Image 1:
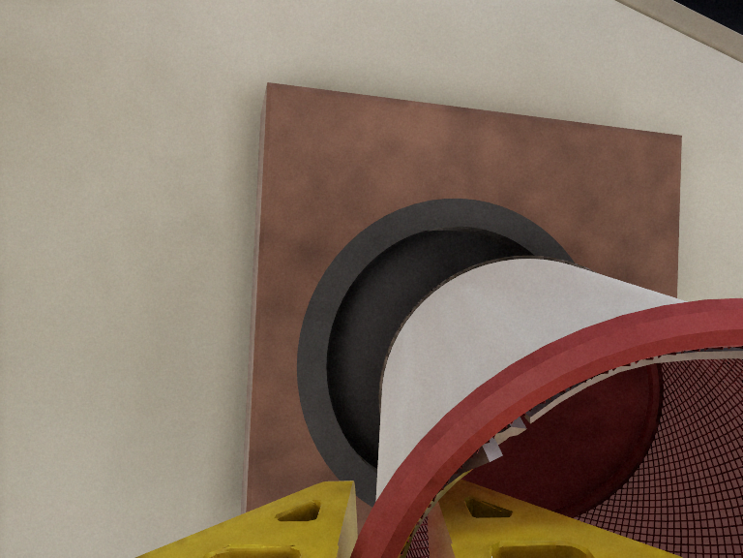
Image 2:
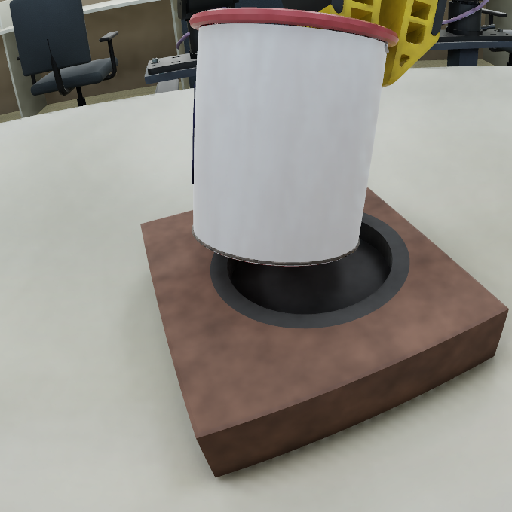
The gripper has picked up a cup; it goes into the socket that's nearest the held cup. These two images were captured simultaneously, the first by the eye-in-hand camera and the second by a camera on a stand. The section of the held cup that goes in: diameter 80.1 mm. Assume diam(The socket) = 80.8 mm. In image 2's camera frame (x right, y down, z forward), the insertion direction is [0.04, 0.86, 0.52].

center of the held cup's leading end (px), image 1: [520, 395]
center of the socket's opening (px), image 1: [460, 361]
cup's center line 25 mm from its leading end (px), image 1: [545, 431]
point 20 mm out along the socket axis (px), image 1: [489, 370]
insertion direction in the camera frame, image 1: [-0.24, 0.02, 0.97]
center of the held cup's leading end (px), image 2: [275, 235]
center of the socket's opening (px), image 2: [309, 256]
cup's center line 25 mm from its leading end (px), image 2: [279, 184]
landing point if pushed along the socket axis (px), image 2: [278, 255]
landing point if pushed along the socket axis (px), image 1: [500, 388]

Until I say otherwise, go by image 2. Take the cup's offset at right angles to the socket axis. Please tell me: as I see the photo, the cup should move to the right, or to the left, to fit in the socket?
To the right

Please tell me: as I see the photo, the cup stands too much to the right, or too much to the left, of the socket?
Too much to the left

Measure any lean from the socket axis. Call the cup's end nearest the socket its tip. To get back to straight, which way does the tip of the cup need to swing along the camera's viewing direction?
Away from the camera

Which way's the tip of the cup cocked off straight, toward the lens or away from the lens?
Toward

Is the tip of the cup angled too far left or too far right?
Too far left

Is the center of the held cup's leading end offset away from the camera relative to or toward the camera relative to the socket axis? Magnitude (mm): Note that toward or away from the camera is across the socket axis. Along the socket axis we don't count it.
away, 3.0 mm

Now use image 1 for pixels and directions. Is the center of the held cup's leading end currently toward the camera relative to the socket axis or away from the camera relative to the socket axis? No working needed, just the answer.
away

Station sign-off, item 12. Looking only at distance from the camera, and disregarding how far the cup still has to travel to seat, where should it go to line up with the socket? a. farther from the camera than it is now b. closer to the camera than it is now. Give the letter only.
b
